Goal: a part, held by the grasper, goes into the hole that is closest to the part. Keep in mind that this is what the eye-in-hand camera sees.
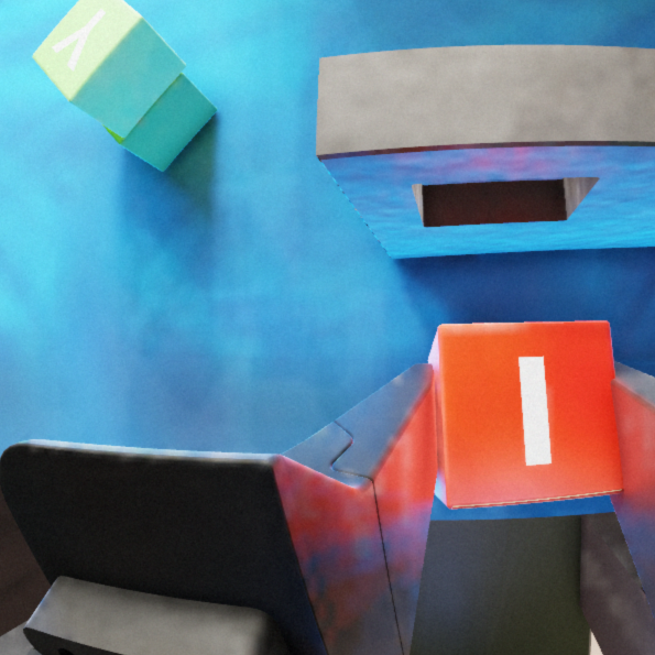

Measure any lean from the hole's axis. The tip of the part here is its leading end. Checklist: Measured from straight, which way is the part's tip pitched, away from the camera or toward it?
The tip is pitched 10.7° away from the camera.
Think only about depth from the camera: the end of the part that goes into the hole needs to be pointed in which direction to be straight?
Toward the camera
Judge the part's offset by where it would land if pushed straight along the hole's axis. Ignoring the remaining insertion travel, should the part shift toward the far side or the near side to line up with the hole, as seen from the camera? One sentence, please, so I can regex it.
It should shift toward the far side.
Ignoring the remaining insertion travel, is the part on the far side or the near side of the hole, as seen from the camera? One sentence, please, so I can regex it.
It is on the near side.
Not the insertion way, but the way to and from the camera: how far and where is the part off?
6 mm too close to the camera
